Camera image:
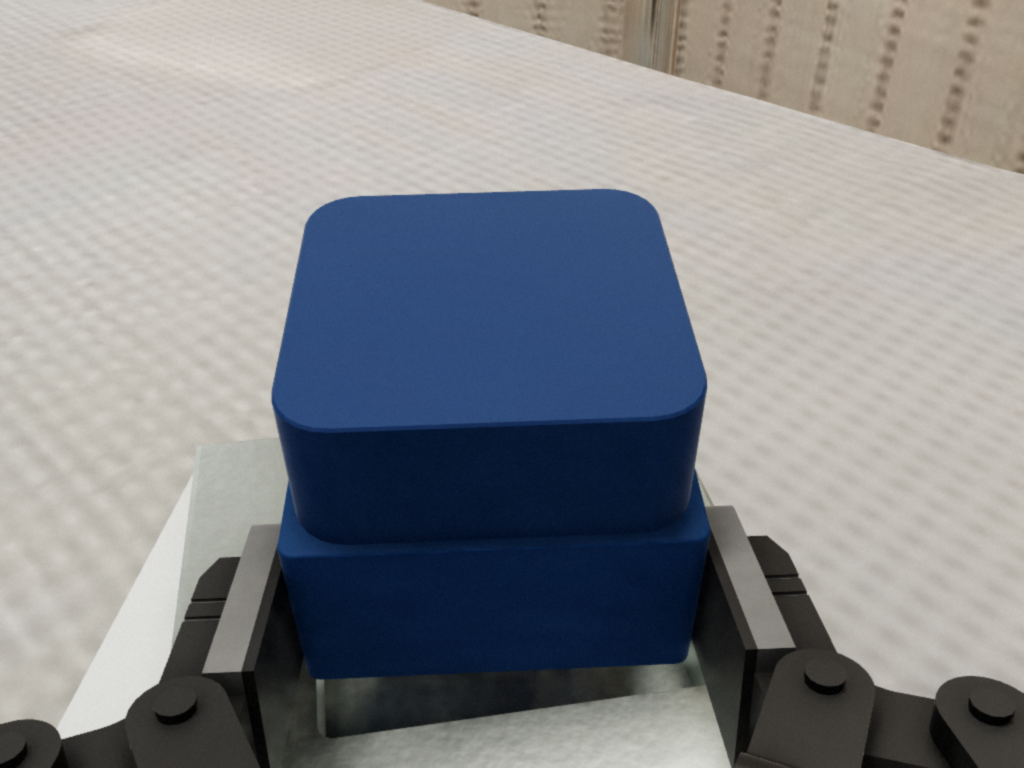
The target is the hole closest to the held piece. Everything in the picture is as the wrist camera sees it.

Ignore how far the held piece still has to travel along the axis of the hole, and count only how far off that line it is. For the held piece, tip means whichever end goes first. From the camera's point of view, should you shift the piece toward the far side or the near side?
The near side
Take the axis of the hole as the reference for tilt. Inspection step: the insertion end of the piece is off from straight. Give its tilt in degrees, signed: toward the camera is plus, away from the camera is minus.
-6°
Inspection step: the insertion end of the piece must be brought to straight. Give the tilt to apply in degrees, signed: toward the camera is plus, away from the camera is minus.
6°
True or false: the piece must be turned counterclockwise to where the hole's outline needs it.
True
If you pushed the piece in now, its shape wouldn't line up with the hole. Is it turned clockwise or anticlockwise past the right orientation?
It's turned clockwise past it.
